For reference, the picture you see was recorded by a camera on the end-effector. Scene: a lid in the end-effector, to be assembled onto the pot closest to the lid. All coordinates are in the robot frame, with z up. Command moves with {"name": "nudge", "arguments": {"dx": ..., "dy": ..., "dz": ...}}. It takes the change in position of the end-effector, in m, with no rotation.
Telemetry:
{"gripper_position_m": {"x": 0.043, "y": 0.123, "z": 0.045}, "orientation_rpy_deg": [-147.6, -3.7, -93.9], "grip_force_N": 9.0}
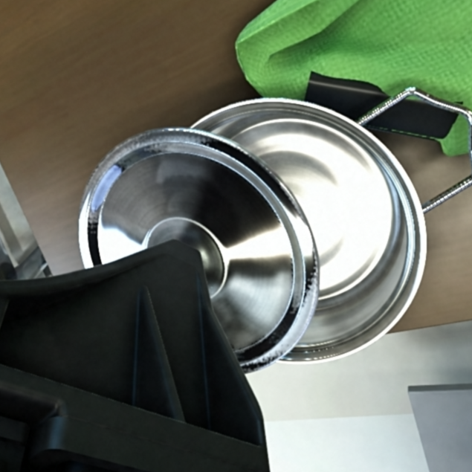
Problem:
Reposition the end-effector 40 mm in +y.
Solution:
{"name": "nudge", "arguments": {"dx": 0.000, "dy": 0.040, "dz": 0.000}}
